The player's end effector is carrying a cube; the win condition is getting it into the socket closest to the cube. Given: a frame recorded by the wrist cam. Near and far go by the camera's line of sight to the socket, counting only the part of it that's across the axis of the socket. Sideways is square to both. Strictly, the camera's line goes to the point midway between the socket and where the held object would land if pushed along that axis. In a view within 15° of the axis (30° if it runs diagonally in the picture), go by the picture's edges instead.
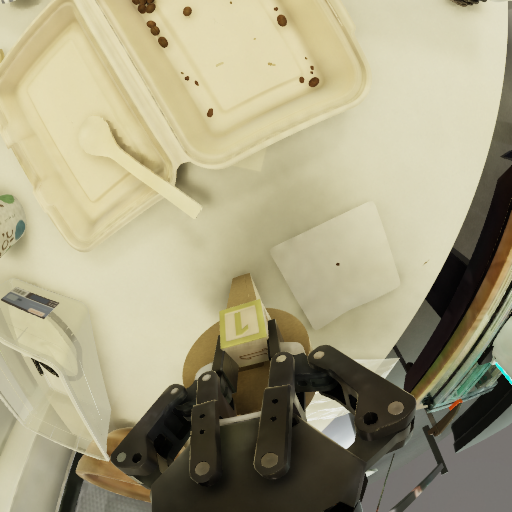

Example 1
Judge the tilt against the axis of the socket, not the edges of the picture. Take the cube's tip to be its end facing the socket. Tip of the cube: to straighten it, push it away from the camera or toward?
Toward
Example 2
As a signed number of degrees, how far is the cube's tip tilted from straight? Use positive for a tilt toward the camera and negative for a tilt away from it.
-11°
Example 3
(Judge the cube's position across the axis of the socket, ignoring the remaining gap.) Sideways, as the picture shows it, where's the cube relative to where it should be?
Too far right
